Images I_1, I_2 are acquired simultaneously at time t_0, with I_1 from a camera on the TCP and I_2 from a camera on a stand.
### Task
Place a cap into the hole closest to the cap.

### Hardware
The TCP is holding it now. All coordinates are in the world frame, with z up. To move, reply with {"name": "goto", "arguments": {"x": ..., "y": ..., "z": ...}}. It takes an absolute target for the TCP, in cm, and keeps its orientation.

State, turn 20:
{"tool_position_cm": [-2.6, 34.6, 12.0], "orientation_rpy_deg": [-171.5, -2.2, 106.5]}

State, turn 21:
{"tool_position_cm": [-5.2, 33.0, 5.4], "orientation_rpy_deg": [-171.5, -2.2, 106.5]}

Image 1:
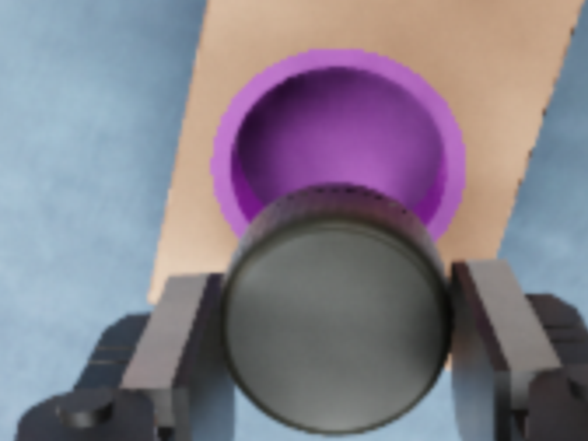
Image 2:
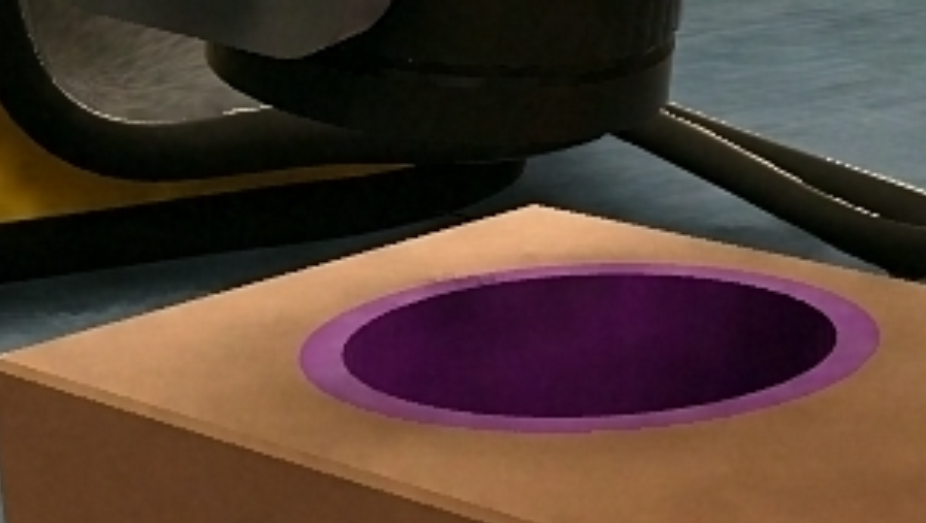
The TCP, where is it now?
[-5.2, 33.0, 5.4]
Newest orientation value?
[-171.5, -2.2, 106.5]
